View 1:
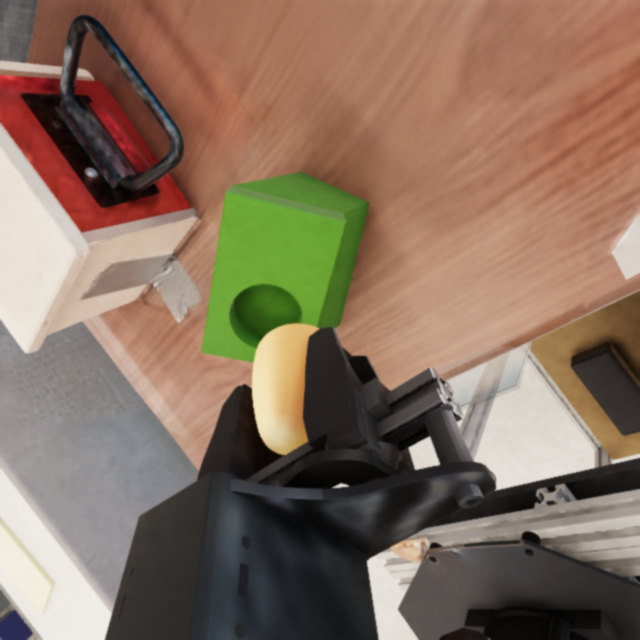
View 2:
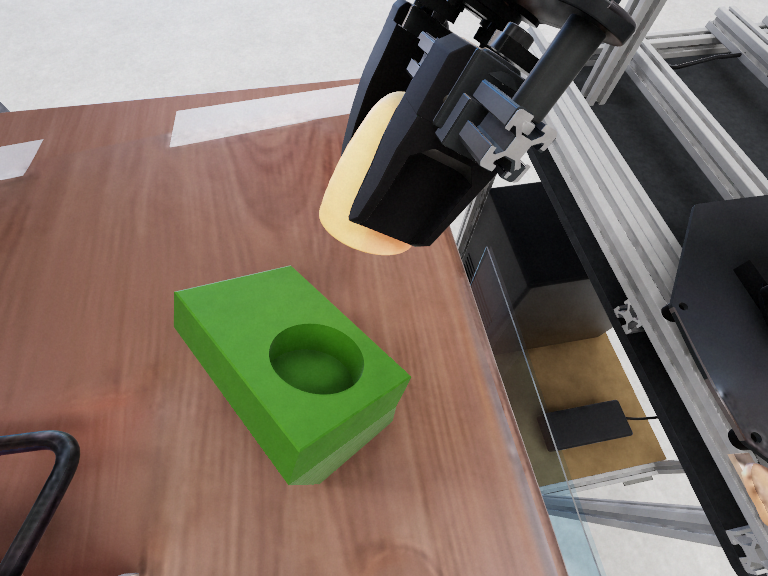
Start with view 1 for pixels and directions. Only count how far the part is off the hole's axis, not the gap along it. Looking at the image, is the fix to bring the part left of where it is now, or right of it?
The fix is to bring it left.
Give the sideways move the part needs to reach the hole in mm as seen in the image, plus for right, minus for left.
-16.7 mm
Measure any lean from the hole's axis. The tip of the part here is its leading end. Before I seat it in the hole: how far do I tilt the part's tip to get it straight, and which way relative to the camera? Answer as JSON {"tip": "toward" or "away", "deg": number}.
{"tip": "away", "deg": 3.9}
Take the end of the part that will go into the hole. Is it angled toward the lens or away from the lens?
Toward the lens
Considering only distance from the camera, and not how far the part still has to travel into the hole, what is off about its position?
It is too close to the camera
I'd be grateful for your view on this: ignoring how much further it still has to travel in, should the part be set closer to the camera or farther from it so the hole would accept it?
farther
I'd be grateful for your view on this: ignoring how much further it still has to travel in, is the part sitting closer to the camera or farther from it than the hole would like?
closer
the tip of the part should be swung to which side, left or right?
left
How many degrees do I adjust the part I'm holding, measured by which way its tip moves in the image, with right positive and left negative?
-5.5°
